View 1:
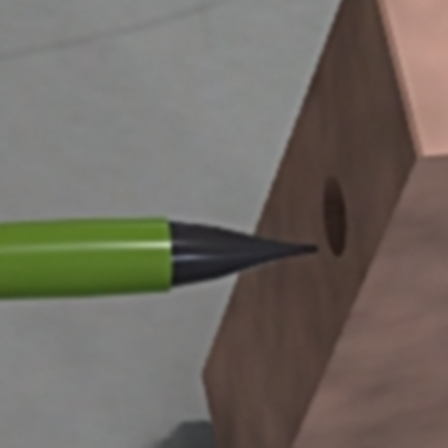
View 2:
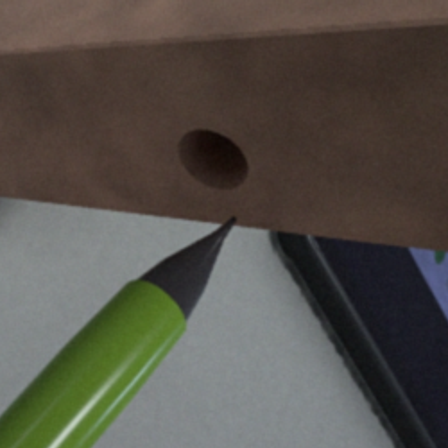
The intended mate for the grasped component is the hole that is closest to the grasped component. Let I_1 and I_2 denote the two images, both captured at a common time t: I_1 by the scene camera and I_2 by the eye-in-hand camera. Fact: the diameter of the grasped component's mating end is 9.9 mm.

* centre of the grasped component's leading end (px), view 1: [317, 248]
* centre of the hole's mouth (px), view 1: [334, 216]
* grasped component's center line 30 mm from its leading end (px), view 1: [80, 258]
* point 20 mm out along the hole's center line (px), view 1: [183, 229]
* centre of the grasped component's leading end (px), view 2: [234, 218]
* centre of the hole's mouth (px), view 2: [212, 160]
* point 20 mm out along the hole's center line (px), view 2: [142, 262]
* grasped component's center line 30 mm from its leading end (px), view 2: [99, 370]
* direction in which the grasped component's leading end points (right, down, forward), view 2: [0.63, -0.62, 0.48]
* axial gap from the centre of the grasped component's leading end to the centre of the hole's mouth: 4 mm
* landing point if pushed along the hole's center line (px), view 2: [247, 197]
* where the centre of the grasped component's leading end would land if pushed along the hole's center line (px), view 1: [350, 245]
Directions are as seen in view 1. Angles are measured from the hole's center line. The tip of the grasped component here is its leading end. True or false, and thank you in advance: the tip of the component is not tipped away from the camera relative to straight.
True
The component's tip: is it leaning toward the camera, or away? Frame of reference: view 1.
toward
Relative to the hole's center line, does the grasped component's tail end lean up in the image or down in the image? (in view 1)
up
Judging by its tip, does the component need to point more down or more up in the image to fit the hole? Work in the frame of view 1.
up
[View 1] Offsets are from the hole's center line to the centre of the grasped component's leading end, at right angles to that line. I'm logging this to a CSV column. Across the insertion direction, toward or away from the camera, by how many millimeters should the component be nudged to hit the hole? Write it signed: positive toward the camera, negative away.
-6
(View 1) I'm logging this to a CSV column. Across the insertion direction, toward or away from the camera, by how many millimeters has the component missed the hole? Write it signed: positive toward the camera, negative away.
6
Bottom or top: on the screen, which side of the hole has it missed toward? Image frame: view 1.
bottom
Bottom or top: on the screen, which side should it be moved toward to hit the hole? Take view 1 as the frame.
top
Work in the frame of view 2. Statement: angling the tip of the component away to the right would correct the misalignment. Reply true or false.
false
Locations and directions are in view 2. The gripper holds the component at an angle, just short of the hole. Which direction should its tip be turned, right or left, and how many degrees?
Left, 8 degrees
